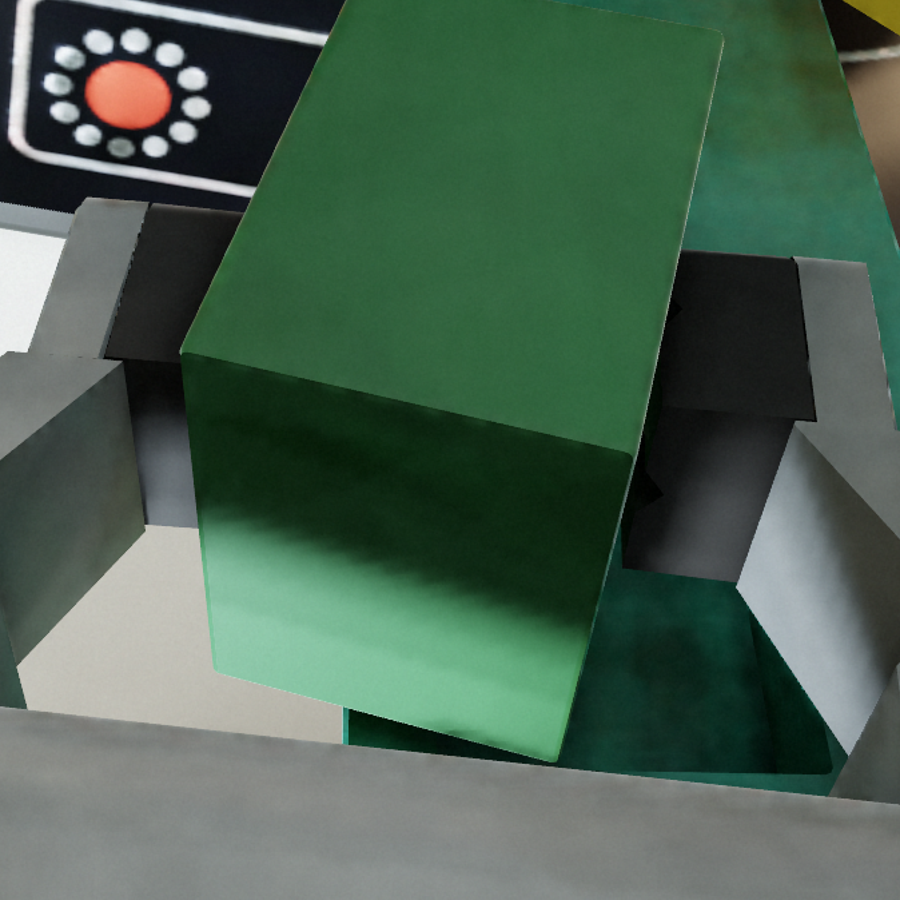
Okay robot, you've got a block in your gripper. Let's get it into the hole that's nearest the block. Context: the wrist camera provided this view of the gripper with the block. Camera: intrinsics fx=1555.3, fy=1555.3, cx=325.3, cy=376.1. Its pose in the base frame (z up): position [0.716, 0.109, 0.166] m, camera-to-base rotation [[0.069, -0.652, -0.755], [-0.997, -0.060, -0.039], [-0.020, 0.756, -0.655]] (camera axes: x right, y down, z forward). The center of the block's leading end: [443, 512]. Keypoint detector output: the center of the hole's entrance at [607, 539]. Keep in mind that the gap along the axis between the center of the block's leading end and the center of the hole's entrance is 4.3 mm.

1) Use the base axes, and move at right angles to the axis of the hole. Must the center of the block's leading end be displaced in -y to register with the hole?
Yes
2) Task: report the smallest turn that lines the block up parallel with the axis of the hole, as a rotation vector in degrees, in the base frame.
[0, 1, 0]
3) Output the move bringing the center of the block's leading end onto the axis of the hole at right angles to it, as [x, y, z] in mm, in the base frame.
[0.9, -13.8, -0.6]
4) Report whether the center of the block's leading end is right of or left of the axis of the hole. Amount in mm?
13.5 mm left
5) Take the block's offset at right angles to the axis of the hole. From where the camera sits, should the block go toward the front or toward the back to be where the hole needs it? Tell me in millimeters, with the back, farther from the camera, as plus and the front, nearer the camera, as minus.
+3.4 mm
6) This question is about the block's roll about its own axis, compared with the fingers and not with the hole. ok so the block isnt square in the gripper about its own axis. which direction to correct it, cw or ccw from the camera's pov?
ccw
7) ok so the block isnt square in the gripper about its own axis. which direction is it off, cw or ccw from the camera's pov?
cw
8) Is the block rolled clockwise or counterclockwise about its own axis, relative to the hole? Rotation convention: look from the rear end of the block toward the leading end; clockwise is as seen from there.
Clockwise
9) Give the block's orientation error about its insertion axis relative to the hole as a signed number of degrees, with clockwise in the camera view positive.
15°
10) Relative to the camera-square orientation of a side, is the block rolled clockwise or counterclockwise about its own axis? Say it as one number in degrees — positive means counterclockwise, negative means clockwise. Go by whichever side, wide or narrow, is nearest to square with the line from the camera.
-9
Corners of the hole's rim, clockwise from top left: [425, 349], [745, 354], [834, 774], [437, 767]
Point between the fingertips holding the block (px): [461, 280]
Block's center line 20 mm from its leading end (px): [460, 349]
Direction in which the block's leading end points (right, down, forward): [0.00, 0.65, 0.76]
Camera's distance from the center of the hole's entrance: 13.2 cm
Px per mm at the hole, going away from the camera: 9.8
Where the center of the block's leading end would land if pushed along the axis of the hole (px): [440, 543]
